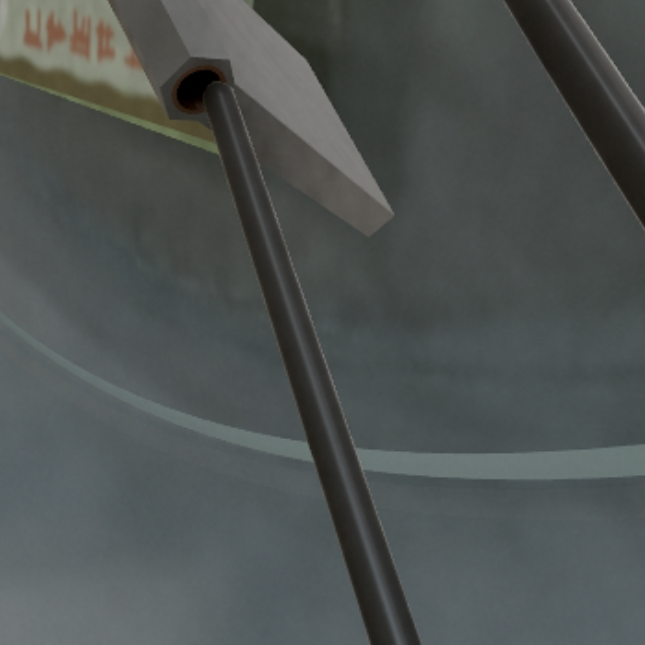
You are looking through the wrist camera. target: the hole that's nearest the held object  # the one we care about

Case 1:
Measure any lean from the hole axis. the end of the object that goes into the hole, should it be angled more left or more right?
left
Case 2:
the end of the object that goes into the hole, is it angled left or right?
right
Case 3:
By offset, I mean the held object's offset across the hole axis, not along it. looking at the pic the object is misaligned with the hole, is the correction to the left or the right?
to the left
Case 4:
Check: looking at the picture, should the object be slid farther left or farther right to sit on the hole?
Farther left
